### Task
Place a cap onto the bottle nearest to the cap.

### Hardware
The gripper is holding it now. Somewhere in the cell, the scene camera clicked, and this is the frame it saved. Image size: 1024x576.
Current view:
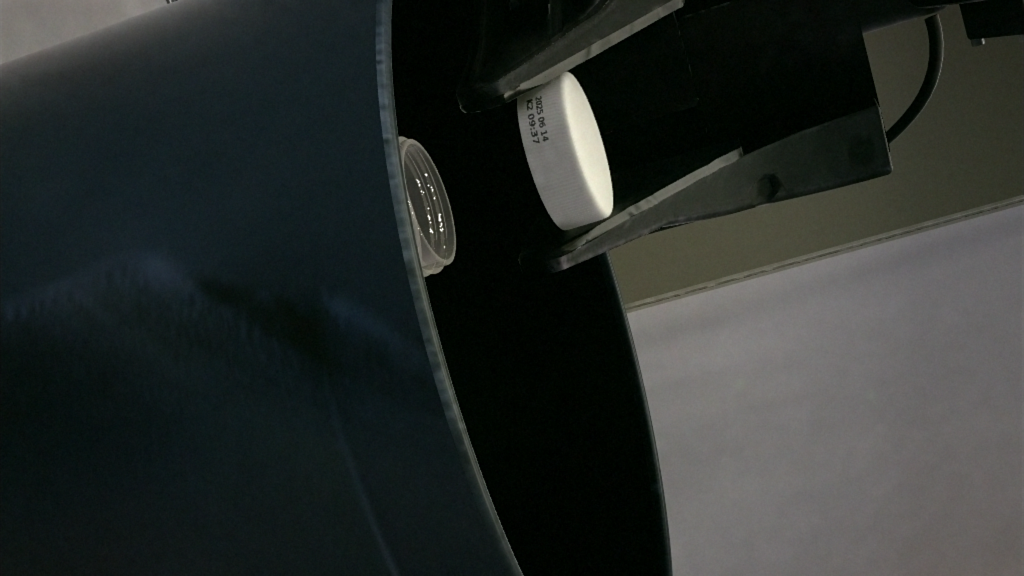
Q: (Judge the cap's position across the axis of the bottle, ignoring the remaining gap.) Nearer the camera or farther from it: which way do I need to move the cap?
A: Nearer the camera.
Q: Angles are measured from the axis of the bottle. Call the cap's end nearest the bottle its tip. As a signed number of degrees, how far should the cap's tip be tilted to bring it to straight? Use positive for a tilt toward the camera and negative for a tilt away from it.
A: +2°
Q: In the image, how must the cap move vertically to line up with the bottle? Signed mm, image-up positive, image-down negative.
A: -2.1 mm
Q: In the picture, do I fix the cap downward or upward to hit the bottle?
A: Fix it downward in the picture.
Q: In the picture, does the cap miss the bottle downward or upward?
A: It misses upward in the picture.
